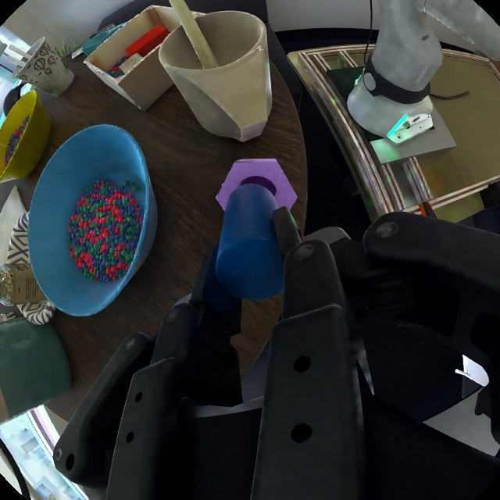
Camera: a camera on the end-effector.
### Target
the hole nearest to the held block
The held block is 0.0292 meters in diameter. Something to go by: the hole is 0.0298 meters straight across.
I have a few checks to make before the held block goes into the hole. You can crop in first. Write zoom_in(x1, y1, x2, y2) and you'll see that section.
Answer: zoom_in(170, 140, 320, 290)
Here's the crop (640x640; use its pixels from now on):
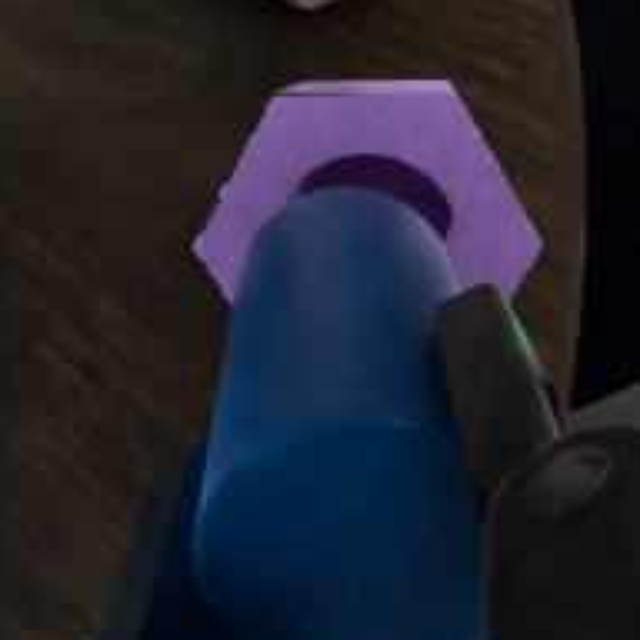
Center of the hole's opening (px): (366, 245)
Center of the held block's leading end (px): (345, 288)
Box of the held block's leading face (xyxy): [238, 186, 451, 382]
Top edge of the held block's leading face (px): (346, 186)
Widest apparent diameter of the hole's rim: 186 px
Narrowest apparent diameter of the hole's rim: 179 px
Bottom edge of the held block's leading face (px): (344, 382)
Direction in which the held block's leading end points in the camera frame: [-0.02, -0.55, 0.83]
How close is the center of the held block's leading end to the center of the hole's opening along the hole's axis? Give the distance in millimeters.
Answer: Hard to tell when looking along the axis: probably 22 to 39 mm. A side view would help.
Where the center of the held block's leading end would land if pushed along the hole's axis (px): (356, 249)
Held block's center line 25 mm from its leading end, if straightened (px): (330, 344)
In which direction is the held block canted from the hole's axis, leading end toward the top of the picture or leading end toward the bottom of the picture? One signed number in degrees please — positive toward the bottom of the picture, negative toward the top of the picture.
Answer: -8
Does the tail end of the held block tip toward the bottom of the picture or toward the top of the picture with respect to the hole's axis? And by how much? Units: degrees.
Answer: 8° down
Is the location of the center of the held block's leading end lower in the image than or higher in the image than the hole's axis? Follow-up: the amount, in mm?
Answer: 0.6 mm lower
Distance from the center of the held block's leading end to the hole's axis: 1.8 mm
